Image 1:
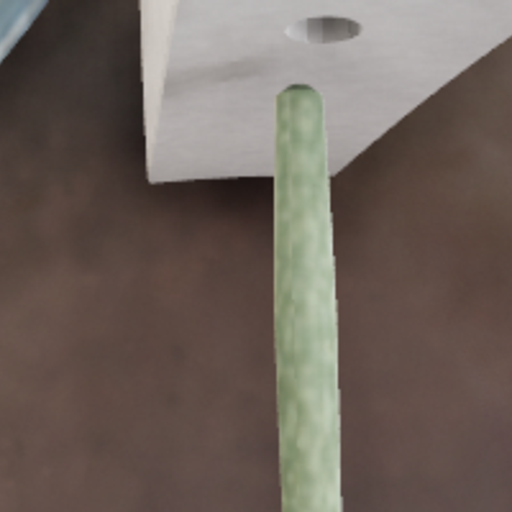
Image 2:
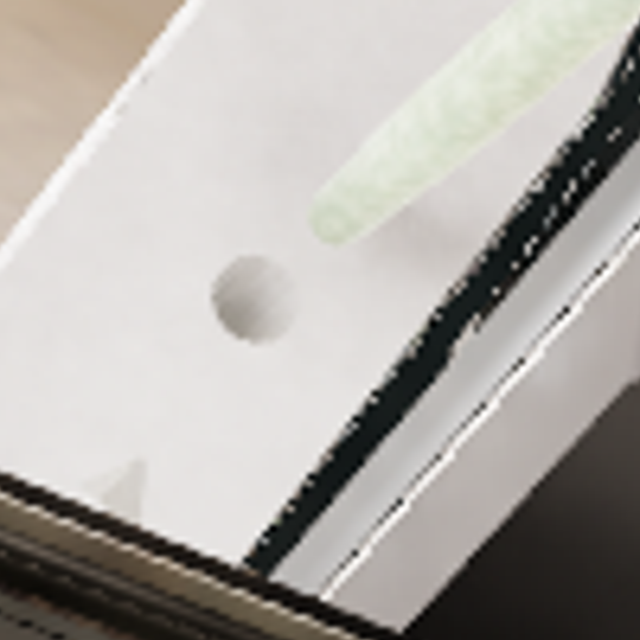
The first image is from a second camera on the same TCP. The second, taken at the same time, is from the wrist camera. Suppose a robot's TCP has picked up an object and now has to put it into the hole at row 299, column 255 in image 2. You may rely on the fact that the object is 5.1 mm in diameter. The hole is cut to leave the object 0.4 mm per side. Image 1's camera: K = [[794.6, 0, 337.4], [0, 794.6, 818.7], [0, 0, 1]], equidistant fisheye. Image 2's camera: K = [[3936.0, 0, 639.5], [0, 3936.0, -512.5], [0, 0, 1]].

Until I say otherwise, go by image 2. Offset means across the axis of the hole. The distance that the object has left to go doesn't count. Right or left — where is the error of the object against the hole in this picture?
Right

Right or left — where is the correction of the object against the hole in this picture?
Left

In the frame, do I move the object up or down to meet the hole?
down

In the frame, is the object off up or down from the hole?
up

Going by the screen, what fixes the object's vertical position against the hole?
Bring it lower
